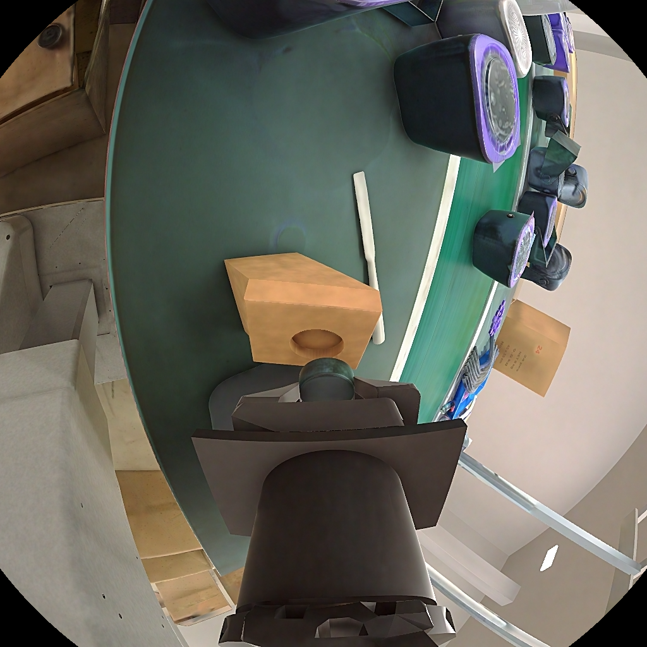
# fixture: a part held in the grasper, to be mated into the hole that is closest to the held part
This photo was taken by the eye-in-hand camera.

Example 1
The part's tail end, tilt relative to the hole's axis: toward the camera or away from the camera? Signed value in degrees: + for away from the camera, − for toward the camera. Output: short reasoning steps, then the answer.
If it were straight, the part would be seen about 63° from end-on
It's seen about 47° from end-on
Its tail end leans 63 - 47 = 16° toward the camera, so its leading end points away from the camera
=> -16

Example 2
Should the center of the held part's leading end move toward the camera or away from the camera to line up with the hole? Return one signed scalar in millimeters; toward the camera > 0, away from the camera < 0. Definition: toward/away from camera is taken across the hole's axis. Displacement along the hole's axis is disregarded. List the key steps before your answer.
Leading end at (326, 377), hole at (316, 345)
Gap along the axis ≈ 23.0 mm
Pushed straight in, it lands at (326, 349)
Its miss has a component of 4.0 px away from the camera
Scale that way ≈ 0.73 px/mm
Offset = 4.0 / 0.73 = 5.5 mm
=> 5.5
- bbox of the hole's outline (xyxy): [289, 329, 344, 359]
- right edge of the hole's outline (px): (344, 346)
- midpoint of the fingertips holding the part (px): (326, 387)
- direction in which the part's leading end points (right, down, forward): [-0.01, -0.58, 0.81]
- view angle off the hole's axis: 57°
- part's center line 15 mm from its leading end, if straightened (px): (326, 396)
